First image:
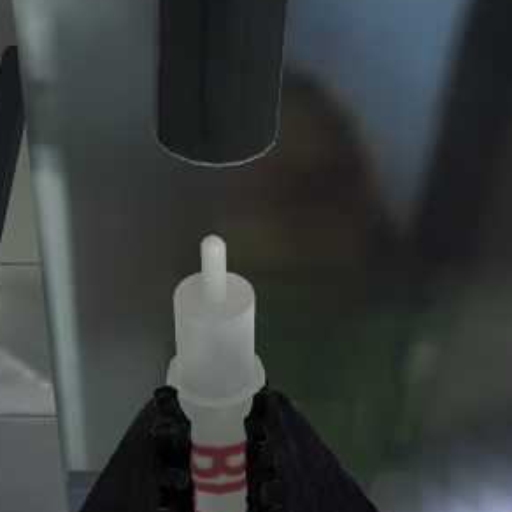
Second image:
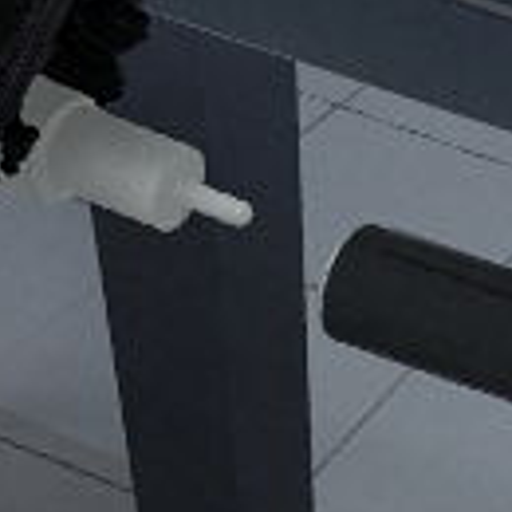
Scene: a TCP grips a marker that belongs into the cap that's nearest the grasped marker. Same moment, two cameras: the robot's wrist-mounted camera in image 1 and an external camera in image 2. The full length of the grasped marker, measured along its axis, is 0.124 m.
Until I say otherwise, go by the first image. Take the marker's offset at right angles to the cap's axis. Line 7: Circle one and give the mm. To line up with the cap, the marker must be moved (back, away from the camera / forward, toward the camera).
Back, away from the camera, 2.7 mm
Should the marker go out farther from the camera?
Yes
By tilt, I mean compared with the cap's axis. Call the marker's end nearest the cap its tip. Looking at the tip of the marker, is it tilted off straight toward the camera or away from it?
Away
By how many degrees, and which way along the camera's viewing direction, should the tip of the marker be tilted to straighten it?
5° toward the camera
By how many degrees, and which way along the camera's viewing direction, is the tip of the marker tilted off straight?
5° away from the camera
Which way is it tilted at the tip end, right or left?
left
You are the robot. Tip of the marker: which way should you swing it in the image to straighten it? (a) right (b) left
a
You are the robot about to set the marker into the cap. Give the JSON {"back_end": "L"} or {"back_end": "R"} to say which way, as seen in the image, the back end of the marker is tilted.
{"back_end": "R"}
